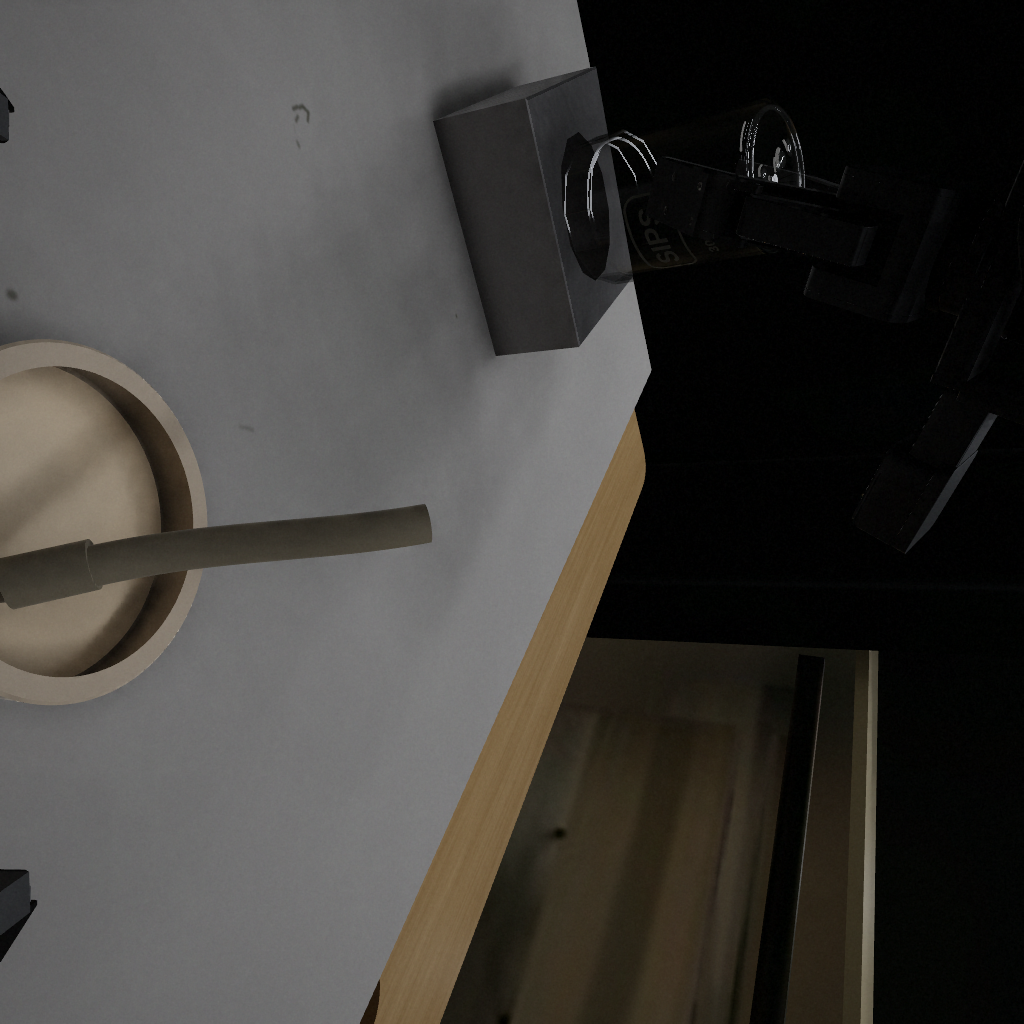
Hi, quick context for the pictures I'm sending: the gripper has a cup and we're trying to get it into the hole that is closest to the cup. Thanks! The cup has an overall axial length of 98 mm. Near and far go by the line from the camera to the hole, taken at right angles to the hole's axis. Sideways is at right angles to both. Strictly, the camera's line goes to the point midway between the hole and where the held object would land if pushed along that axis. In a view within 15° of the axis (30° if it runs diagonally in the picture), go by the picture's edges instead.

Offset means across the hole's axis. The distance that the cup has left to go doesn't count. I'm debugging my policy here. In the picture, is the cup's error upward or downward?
Downward
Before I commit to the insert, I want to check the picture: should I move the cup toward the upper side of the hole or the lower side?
Move it toward the upper side in the picture.
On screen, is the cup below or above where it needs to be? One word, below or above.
below
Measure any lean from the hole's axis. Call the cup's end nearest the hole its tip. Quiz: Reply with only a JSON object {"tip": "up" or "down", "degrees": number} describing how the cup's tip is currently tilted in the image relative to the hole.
{"tip": "down", "degrees": 2}
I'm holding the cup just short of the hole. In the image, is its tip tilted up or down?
Down
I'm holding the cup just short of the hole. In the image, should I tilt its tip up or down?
Up
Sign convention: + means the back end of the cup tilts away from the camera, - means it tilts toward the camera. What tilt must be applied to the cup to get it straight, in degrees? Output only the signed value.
+16
